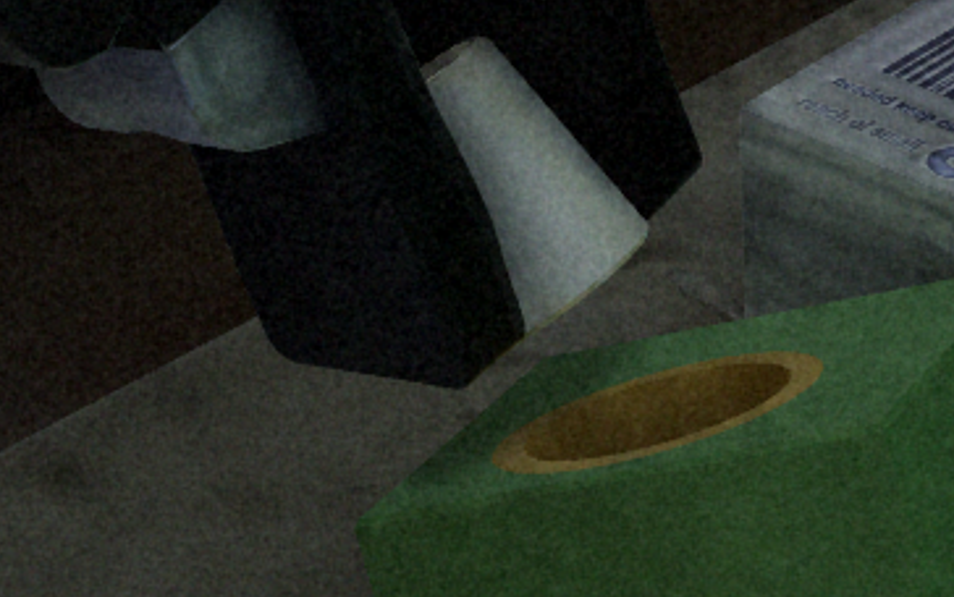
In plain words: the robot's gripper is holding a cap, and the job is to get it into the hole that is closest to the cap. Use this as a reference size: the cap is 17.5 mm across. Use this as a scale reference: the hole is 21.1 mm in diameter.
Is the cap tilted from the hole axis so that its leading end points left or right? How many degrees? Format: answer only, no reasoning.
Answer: 20° right
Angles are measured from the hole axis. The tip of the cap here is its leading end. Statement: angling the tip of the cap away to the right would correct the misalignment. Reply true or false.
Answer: false
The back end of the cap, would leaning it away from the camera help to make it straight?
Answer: No
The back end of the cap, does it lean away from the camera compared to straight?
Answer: Yes
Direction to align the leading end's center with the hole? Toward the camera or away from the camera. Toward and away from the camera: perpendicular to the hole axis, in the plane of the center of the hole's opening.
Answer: toward
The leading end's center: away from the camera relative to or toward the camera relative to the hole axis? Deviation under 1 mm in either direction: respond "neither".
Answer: away
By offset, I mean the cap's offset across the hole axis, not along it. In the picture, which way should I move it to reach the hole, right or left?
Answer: right
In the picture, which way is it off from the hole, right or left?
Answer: left
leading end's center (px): [560, 297]
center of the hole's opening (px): [657, 411]
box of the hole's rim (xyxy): [523, 363, 791, 461]
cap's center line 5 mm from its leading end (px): [520, 244]
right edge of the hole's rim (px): [792, 372]
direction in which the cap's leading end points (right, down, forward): [0.58, 0.80, 0.12]
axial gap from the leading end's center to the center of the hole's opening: 9.7 mm
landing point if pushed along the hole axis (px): [594, 418]
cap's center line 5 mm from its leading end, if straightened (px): [542, 235]
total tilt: 21°
